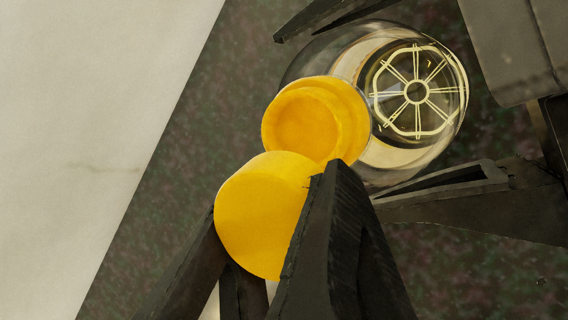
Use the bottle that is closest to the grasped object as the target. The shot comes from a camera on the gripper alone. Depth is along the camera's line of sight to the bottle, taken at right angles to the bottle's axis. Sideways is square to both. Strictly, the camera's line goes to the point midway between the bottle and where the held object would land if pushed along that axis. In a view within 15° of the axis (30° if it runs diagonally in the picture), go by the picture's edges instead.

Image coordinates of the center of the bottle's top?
x=299, y=133
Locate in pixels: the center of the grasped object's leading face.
x=287, y=205
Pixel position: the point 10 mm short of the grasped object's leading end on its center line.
x=271, y=224
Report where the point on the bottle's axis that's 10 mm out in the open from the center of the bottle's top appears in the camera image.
x=287, y=137
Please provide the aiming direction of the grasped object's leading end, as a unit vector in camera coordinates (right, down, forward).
[0.39, -0.36, 0.85]
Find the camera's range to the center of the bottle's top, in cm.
13.7 cm
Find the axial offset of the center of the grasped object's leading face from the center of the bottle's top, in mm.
21.1 mm
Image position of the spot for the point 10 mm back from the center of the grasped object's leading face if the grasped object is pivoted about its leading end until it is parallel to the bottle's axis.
x=271, y=216
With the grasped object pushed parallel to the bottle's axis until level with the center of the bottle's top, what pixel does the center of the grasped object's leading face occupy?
x=314, y=186
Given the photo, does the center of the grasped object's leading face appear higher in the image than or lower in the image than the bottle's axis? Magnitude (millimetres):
lower, 15.6 mm
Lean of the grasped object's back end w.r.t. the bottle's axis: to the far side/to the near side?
far side
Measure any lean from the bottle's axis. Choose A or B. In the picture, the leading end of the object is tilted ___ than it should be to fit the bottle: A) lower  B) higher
B
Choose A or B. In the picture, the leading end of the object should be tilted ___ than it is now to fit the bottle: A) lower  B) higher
A
